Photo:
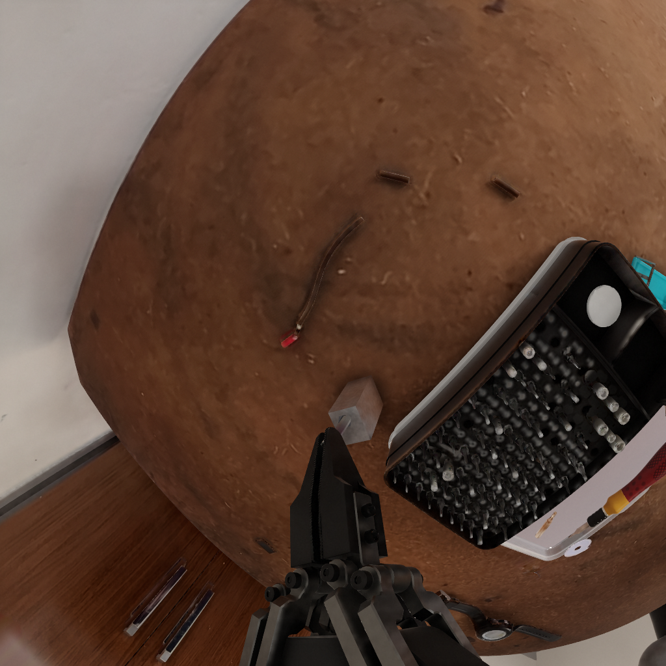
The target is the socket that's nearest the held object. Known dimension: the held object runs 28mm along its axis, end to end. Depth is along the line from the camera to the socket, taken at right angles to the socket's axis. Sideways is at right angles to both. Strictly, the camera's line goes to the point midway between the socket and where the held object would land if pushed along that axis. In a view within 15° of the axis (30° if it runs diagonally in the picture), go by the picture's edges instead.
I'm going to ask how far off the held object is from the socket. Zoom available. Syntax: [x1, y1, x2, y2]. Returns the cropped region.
[310, 360, 410, 460]
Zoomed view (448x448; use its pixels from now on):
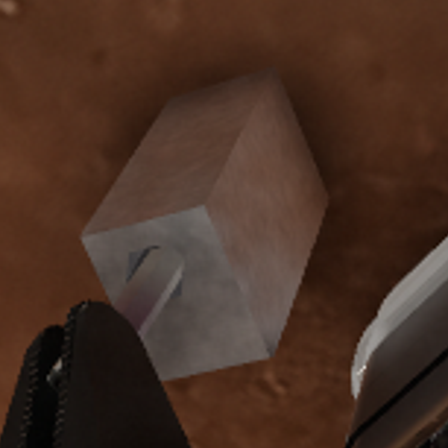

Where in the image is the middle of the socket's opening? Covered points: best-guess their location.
(155, 274)

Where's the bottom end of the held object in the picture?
(166, 262)

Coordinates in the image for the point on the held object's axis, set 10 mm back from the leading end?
(138, 305)

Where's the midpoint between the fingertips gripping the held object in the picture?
(80, 300)

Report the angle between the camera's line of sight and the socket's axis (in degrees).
33

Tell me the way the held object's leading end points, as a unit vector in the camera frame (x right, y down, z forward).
[0.34, -0.23, 0.91]

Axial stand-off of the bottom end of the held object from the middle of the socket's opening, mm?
3 mm

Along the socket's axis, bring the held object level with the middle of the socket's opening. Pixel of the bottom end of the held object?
(173, 250)

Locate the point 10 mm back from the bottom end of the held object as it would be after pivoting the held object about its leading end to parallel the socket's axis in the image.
(142, 307)

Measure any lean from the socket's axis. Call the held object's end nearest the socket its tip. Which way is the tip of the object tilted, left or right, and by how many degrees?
Right, 3 degrees

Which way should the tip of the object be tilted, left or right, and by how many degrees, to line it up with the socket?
Left, 3 degrees

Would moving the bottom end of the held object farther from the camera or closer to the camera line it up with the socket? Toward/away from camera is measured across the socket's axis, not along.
farther
